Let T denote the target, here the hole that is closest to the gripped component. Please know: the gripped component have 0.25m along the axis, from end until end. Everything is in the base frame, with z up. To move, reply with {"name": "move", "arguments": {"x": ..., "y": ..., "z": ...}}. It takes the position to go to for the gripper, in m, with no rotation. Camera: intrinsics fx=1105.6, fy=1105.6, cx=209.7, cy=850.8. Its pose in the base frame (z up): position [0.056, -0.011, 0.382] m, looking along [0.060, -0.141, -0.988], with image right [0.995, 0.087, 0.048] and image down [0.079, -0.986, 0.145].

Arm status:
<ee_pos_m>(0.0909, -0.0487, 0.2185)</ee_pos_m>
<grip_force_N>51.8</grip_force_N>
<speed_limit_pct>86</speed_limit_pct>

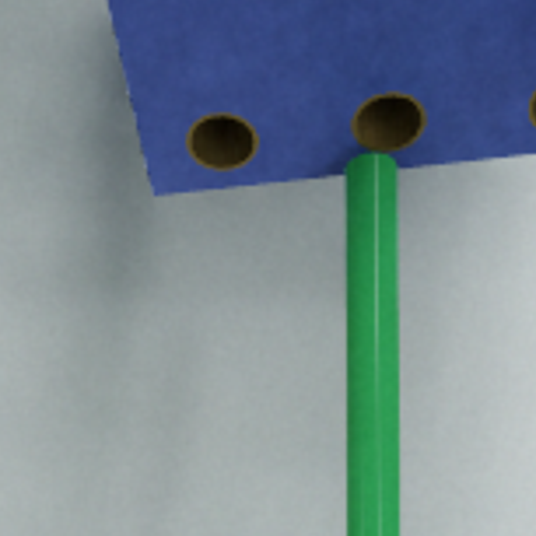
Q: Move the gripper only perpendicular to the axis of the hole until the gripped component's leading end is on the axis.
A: {"name": "move", "arguments": {"x": 0.0923, "y": -0.0459, "z": 0.2244}}
